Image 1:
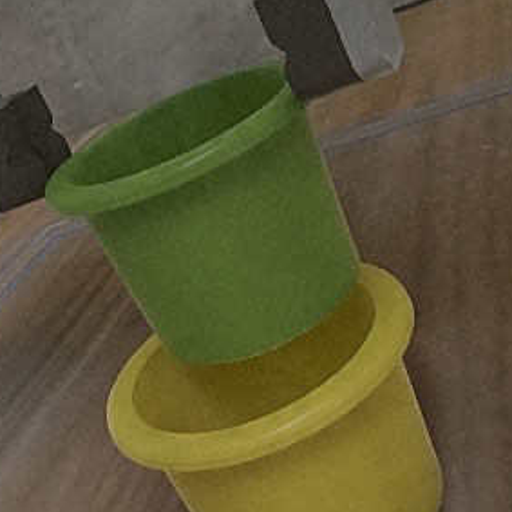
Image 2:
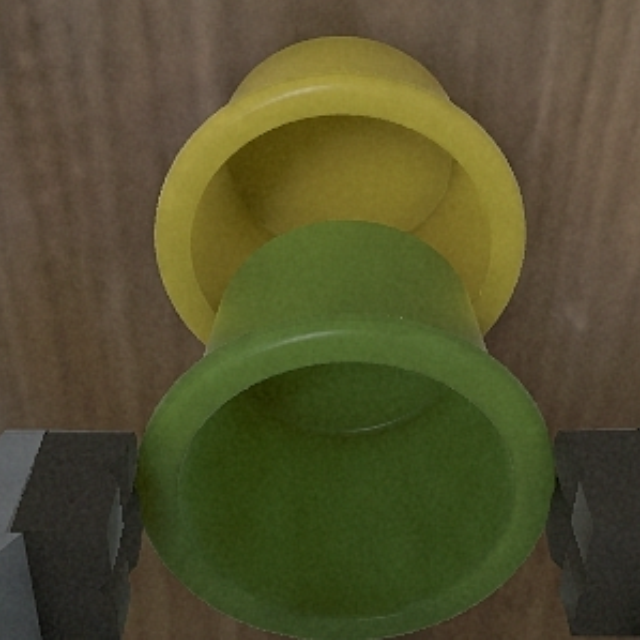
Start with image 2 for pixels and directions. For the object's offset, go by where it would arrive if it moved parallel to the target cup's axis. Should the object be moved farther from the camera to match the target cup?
No

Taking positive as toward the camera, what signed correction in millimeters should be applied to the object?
+13 mm

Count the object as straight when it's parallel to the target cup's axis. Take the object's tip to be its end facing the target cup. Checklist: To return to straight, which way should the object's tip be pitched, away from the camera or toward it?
The tip should be pitched 2° toward the camera.

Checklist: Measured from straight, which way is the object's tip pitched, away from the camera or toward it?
The tip is pitched 2° away from the camera.
